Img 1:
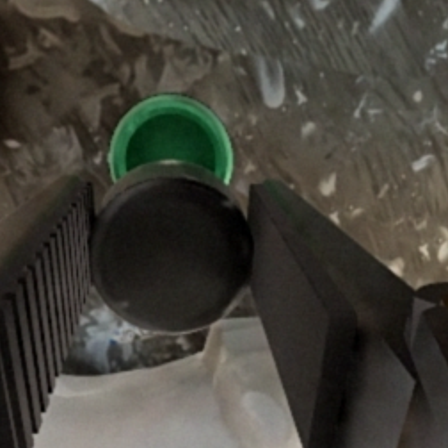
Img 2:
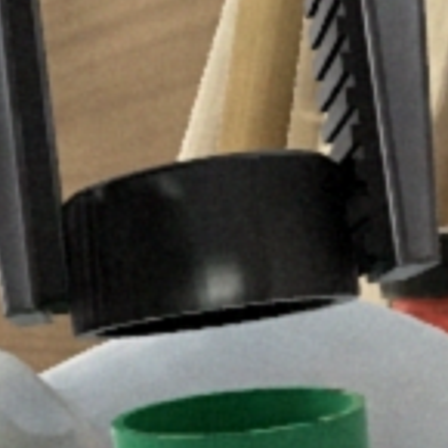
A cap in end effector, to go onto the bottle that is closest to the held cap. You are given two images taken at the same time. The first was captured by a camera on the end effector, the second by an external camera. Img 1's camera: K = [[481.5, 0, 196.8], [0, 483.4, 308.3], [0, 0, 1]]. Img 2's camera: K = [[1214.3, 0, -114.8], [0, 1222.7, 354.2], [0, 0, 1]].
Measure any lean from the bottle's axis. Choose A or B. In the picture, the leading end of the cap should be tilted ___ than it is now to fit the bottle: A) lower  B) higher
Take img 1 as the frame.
A

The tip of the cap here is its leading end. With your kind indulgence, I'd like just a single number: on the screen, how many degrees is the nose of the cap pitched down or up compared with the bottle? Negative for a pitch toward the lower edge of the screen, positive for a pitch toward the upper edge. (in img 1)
+10°

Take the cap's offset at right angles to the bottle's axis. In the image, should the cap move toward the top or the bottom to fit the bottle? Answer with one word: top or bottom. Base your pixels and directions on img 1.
top
